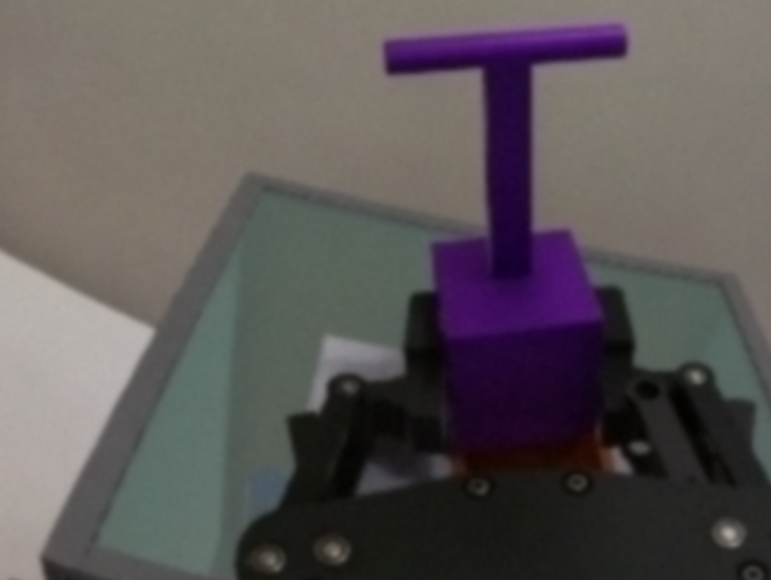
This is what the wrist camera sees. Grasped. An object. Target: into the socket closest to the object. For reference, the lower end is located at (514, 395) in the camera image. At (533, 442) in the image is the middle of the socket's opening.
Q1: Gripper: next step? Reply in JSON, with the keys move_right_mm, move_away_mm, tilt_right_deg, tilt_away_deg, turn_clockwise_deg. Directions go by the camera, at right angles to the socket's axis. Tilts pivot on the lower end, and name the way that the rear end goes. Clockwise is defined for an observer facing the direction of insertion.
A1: {"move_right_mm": 7.6, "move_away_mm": -5.5, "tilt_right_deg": 13, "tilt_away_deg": 9, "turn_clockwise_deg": 8}
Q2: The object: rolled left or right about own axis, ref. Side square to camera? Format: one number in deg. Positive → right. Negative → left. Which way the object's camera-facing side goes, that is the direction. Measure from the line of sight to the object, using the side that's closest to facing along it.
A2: +9
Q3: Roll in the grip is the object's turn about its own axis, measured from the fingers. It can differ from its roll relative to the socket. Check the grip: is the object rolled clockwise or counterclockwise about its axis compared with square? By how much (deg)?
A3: Counterclockwise, 7°
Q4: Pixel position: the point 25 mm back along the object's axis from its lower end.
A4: (512, 312)
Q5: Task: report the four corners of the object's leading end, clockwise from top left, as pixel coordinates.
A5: (440, 357), (566, 342), (596, 434), (455, 454)
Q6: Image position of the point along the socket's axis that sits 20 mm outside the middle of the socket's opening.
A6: (558, 377)
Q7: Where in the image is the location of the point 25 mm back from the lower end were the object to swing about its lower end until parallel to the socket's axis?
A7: (544, 308)
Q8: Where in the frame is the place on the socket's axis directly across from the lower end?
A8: (541, 421)
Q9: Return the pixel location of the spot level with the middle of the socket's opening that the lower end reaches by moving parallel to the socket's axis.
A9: (507, 416)
